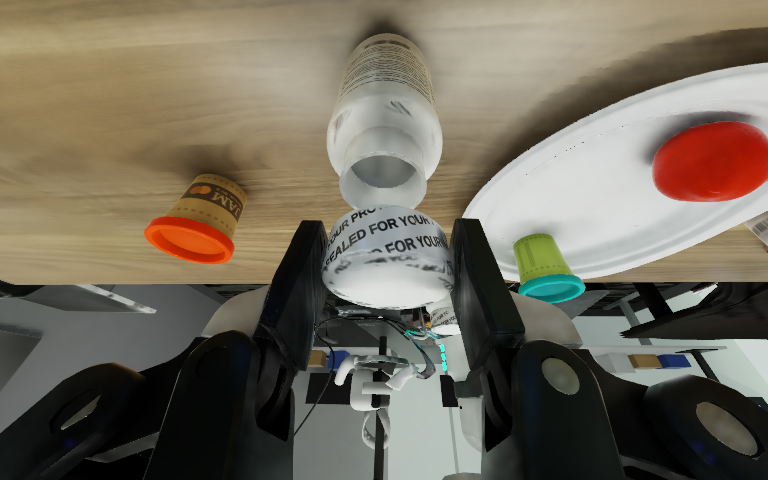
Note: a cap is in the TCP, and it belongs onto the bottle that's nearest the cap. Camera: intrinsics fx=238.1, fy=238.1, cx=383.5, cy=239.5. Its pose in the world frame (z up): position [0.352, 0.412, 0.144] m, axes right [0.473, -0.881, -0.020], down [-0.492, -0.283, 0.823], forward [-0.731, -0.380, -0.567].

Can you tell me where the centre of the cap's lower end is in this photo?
[388, 241]

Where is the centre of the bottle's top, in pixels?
[382, 189]

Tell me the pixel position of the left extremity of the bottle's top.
[338, 188]

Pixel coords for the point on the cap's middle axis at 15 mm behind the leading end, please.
[386, 282]

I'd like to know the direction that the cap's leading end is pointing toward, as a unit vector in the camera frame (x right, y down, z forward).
[0.04, -0.81, 0.59]

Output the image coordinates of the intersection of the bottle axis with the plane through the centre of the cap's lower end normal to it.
[381, 229]

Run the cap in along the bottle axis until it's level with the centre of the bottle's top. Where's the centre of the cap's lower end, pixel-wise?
[388, 203]

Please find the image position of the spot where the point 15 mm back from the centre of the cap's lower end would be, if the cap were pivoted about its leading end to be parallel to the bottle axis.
[387, 283]

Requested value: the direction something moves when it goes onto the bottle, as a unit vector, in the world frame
[0.00, 0.00, -1.00]

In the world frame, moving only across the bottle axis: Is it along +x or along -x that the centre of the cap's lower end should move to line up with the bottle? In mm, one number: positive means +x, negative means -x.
5.1

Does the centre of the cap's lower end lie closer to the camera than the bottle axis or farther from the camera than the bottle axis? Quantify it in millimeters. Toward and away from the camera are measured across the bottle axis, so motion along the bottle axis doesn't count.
Farther, 7.0 mm

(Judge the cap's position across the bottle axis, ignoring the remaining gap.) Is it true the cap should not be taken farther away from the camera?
Yes

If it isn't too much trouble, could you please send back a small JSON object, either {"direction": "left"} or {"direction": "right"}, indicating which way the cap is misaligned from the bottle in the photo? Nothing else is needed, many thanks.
{"direction": "right"}

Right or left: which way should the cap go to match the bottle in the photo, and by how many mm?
Left, 2.2 mm

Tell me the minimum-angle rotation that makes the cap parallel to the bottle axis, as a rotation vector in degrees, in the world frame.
[1, -1, 0]
